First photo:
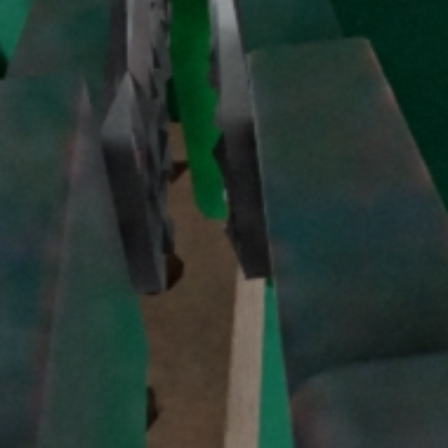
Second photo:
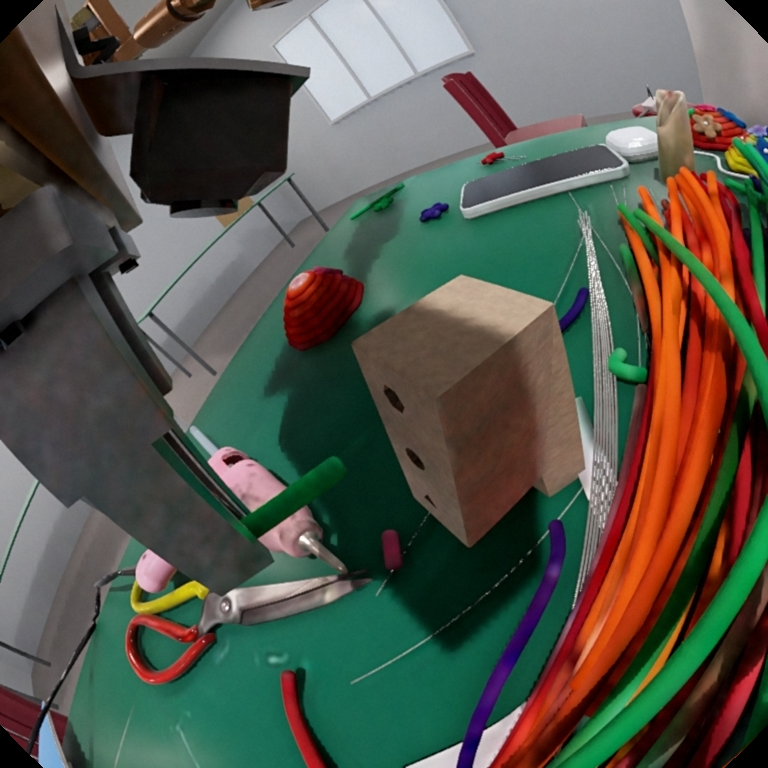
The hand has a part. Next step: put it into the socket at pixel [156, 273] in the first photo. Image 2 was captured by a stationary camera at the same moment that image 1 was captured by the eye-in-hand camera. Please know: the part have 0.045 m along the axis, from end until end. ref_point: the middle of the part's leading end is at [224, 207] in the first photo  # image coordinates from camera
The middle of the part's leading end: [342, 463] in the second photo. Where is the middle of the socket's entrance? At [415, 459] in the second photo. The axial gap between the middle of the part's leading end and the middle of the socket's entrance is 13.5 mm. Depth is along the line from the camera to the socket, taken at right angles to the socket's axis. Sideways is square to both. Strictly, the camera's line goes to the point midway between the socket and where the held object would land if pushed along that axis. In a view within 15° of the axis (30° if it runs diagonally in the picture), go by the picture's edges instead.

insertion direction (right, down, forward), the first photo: [0.07, 0.84, 0.53]
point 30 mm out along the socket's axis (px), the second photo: [310, 538]
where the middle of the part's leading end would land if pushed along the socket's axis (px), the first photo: [234, 285]
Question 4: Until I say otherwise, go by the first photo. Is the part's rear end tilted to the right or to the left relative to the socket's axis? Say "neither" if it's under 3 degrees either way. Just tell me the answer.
neither
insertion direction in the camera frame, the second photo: [0.78, -0.55, 0.31]
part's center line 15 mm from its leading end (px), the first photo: [208, 109]
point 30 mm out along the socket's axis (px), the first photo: [119, 86]
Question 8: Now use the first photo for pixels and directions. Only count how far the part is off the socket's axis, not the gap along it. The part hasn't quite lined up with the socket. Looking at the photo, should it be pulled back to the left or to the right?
It should be pulled back to the left.
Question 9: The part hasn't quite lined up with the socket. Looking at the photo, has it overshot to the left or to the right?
It has overshot to the right.
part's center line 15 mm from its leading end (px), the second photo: [291, 500]
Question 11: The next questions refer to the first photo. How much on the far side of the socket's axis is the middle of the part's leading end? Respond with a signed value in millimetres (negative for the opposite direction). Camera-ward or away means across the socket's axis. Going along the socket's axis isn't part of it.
-4.7
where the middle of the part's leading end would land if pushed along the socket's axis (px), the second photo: [386, 430]
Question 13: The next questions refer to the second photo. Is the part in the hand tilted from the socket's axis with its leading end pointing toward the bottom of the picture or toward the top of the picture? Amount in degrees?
0 degrees
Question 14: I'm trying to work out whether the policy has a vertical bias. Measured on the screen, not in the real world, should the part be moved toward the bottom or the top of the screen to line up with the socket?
Bottom
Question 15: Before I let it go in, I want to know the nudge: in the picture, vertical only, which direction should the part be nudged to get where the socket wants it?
Down
